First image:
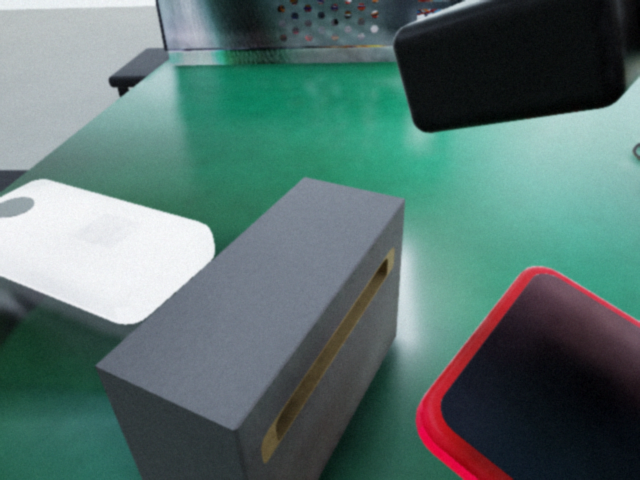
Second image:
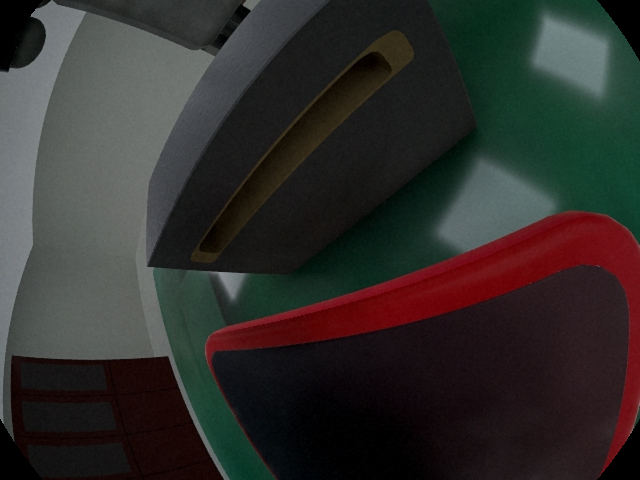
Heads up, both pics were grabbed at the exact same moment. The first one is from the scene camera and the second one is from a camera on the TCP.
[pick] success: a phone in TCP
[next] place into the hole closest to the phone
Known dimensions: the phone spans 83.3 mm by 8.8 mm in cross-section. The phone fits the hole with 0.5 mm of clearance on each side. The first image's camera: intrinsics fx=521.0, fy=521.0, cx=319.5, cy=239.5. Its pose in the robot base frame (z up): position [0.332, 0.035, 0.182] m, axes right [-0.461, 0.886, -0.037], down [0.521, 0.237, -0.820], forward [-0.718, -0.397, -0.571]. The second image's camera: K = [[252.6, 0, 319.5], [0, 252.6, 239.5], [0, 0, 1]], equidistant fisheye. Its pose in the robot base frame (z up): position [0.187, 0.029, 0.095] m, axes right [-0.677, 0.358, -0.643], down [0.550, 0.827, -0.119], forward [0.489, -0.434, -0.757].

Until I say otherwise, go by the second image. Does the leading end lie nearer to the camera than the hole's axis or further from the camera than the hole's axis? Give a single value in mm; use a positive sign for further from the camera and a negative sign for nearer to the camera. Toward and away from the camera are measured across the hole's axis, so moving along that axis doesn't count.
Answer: -14.8
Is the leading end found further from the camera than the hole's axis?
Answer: No
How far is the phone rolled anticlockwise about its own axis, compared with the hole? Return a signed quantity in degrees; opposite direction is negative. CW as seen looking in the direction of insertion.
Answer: 2
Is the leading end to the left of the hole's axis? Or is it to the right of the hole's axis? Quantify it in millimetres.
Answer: 0.2 mm left
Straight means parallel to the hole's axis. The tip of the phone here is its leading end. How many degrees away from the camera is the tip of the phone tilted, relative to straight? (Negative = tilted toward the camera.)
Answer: -19°
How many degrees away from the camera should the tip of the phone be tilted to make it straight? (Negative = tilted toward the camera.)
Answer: 19°
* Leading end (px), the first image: (476,329)
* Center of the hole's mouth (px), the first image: (341,334)
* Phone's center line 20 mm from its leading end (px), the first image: (535,371)
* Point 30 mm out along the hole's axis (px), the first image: (427,363)
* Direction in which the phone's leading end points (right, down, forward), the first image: [-0.76, -0.54, 0.37]
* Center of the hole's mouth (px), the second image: (271,172)
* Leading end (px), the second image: (320,304)
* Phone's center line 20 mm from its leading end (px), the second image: (366,412)
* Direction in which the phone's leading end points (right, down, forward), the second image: [-0.37, -0.92, 0.12]
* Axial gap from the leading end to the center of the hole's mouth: 41.4 mm
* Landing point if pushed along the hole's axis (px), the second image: (256,132)
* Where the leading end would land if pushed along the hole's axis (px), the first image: (352,292)
